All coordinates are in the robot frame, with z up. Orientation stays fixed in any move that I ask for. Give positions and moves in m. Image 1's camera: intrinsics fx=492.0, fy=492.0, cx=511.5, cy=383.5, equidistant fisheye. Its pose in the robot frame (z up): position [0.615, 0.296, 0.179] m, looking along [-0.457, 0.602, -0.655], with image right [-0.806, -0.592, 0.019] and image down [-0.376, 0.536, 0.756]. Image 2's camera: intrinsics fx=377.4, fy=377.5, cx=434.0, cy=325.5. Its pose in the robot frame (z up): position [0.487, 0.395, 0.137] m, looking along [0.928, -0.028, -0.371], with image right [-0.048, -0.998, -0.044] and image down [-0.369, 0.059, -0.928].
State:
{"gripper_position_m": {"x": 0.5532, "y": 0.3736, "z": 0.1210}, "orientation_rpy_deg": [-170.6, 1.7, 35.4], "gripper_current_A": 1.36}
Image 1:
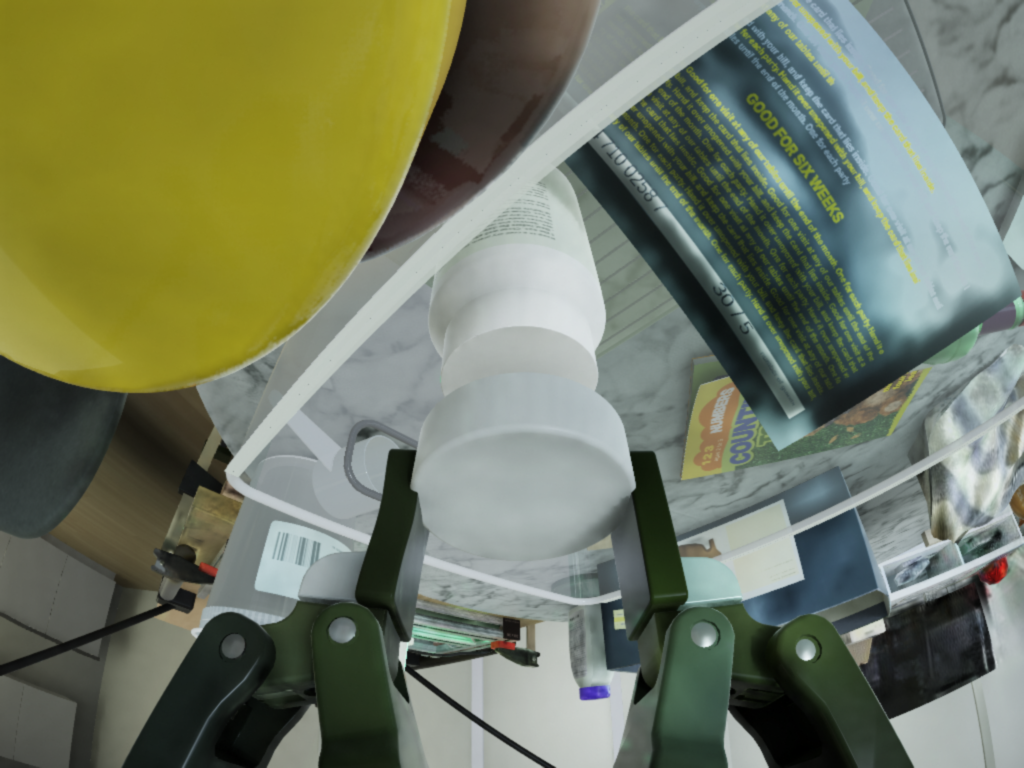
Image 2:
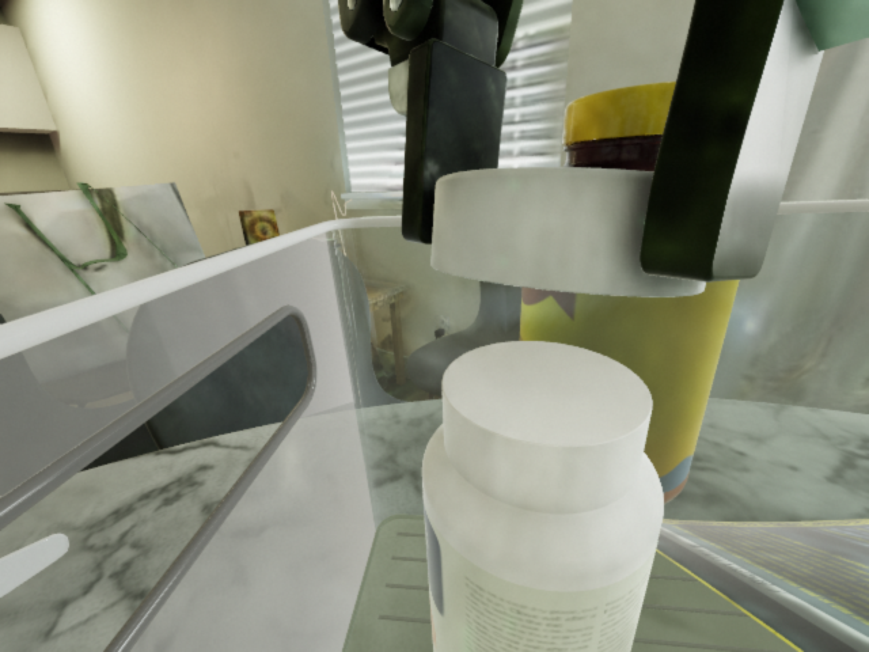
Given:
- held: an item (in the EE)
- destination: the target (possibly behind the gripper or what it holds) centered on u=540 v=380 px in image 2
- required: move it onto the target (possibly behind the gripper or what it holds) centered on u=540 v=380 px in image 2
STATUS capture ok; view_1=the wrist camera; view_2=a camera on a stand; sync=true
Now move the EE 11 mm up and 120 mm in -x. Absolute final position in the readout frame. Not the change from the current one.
{"x": 0.4332, "y": 0.3736, "z": 0.1320}
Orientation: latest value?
[-170.6, 1.7, 35.4]
